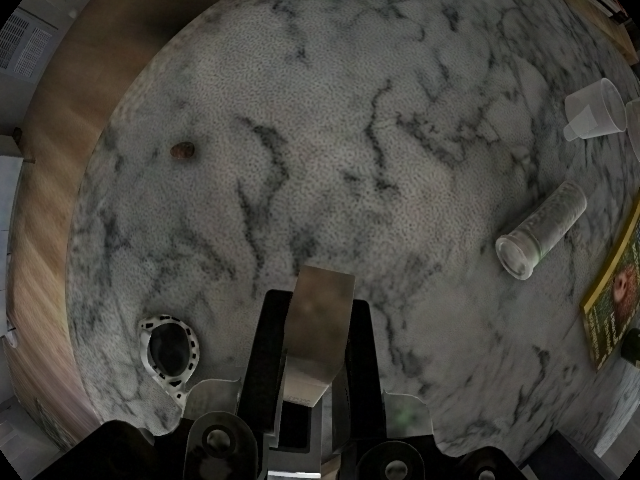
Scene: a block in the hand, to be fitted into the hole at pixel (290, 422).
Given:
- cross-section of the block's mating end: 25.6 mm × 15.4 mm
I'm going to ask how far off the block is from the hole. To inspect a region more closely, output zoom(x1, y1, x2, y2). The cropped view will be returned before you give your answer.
zoom(110, 170, 420, 480)
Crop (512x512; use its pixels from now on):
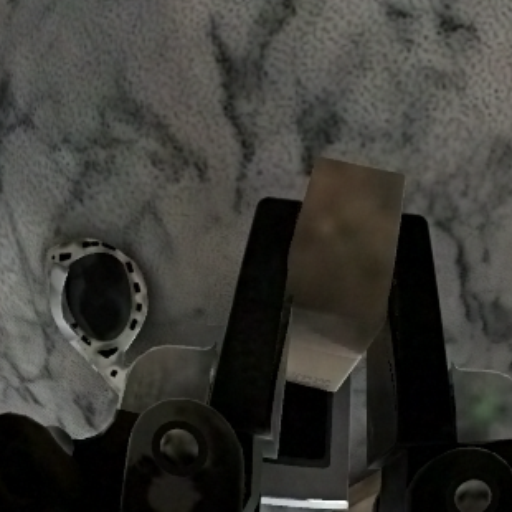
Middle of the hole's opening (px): (298,417)
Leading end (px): (319,347)
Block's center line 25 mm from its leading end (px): (321,326)
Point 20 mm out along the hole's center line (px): (292,398)
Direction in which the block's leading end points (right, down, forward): [-0.08, 0.68, 0.73]
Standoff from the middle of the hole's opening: 14.7 mm
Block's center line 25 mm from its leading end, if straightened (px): (315,306)

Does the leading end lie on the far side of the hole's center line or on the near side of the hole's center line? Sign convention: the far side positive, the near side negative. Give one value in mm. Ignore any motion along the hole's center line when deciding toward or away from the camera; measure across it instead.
16.5

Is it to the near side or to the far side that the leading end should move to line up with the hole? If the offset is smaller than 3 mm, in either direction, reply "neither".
Near side

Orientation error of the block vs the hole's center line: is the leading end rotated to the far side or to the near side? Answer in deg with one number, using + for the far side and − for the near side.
13

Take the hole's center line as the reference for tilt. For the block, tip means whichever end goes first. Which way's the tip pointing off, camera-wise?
Away from the camera.

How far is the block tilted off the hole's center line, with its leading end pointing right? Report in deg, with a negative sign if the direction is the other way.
-1

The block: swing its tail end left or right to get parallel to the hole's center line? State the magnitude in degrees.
1 deg left

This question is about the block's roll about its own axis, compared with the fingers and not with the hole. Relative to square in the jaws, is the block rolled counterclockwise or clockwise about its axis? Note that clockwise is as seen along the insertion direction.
Clockwise

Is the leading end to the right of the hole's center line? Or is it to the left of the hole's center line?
Right

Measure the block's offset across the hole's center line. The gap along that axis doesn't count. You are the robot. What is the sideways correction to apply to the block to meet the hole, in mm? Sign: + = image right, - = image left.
-10.2 mm

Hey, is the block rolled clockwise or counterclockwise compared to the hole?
Clockwise

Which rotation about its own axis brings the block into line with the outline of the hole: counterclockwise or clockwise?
Counterclockwise
